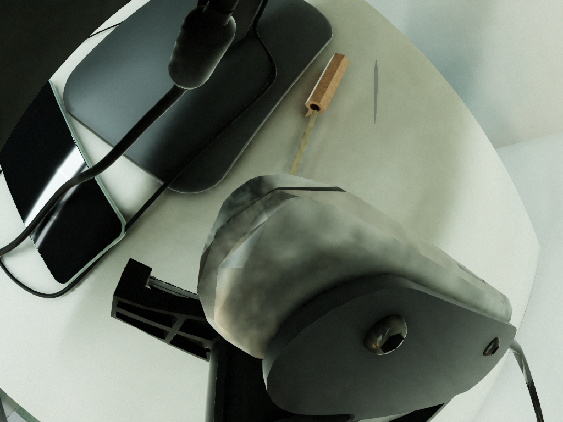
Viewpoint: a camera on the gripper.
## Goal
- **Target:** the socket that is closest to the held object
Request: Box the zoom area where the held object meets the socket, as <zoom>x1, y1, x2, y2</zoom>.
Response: <zoom>270, 70, 370, 170</zoom>
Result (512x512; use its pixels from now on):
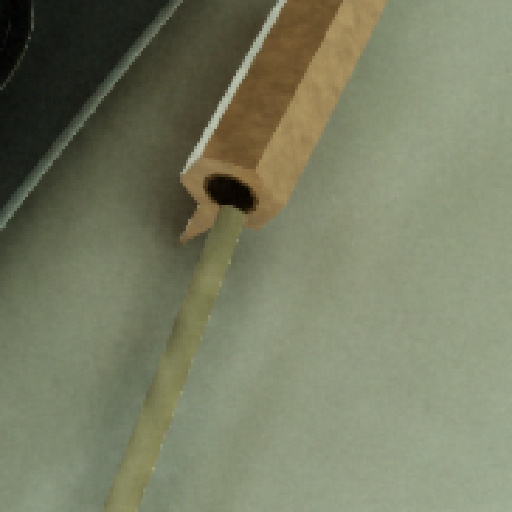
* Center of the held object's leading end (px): (232, 213)
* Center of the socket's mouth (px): (230, 193)
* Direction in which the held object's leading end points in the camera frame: [0.35, -0.93, 0.11]
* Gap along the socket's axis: 2.7 mm
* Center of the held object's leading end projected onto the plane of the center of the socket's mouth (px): (239, 200)
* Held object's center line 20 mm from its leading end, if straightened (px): (180, 315)
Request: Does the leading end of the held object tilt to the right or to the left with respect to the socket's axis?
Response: Left
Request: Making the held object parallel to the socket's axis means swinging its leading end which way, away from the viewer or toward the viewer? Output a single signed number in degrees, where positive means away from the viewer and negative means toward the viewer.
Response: +5
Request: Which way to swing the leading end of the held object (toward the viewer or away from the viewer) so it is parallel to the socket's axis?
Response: Away
